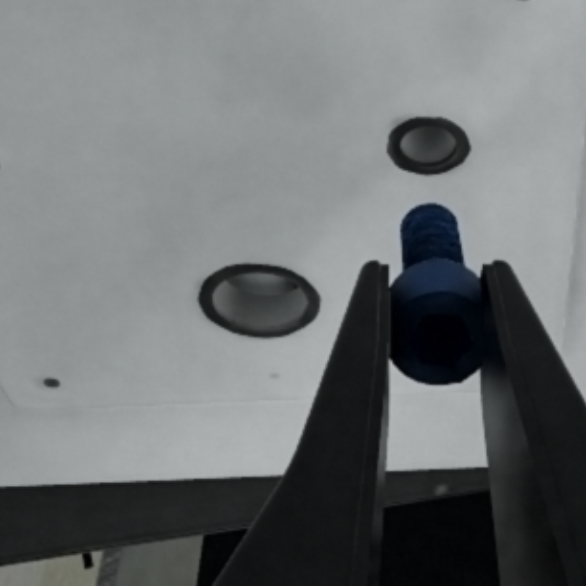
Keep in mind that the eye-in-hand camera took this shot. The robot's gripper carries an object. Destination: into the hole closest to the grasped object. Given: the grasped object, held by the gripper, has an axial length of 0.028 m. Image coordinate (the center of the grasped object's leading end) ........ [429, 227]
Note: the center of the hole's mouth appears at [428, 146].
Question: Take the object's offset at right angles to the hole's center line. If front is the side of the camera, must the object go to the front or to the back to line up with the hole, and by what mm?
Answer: To the back, 2 mm.

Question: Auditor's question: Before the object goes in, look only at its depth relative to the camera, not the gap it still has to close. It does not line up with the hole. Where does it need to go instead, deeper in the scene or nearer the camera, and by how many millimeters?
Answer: Deeper in the scene, 2 mm

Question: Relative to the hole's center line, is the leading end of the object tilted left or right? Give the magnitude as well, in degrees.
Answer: left, 1 deg

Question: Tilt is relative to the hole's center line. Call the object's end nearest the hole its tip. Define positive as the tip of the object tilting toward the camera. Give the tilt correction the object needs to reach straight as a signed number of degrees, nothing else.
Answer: 23

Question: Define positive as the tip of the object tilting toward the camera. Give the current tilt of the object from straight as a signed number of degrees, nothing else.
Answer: -23

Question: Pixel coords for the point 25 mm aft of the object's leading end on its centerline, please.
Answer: [434, 320]

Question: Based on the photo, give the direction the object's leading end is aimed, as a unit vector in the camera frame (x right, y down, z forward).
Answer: [-0.03, -0.35, 0.94]

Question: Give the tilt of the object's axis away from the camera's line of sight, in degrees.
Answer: 26 deg

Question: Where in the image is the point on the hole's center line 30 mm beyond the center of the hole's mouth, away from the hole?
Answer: [433, 303]

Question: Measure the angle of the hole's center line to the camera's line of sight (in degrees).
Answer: 44 deg

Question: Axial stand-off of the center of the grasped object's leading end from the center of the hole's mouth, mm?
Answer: 18 mm

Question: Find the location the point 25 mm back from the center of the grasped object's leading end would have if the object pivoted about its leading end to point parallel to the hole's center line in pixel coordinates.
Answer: [434, 381]

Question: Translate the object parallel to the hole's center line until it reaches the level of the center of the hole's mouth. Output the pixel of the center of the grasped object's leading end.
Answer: [426, 138]
